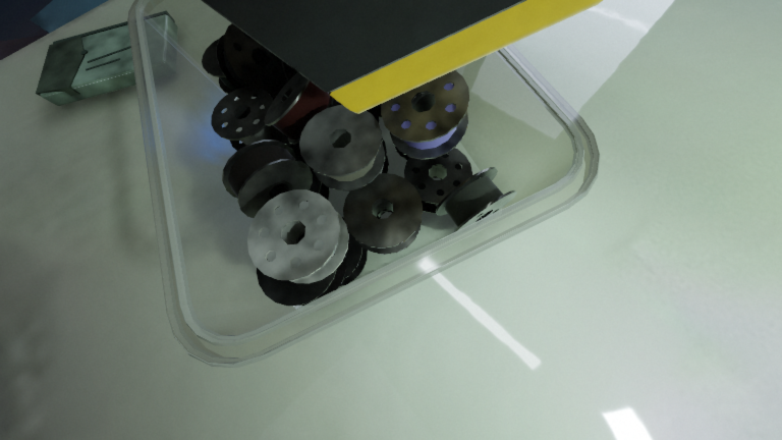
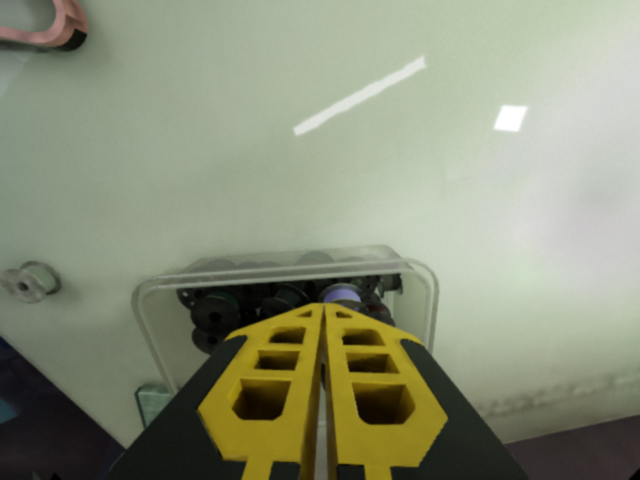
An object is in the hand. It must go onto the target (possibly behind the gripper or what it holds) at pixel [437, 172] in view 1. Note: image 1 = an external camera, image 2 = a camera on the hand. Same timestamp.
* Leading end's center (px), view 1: (427, 124)
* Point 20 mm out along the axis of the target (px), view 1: (446, 129)
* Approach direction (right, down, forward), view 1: [0.08, 0.32, 0.94]
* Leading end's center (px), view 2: (341, 301)
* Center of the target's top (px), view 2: (355, 283)
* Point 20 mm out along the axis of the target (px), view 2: (362, 308)
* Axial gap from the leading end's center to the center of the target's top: 13.6 mm
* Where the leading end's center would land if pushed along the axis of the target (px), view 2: (339, 284)
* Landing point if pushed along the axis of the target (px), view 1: (425, 153)
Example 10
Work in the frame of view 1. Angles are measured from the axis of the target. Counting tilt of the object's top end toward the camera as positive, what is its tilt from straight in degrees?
6°
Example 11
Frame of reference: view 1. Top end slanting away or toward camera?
toward
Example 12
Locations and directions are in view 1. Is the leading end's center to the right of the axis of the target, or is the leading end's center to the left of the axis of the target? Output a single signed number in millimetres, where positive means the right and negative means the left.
-4.8
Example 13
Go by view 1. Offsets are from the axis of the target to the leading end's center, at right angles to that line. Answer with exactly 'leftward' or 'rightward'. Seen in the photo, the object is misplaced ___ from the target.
leftward
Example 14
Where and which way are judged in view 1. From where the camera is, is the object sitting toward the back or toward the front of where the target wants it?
back
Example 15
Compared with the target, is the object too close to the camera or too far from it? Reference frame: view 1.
Too far
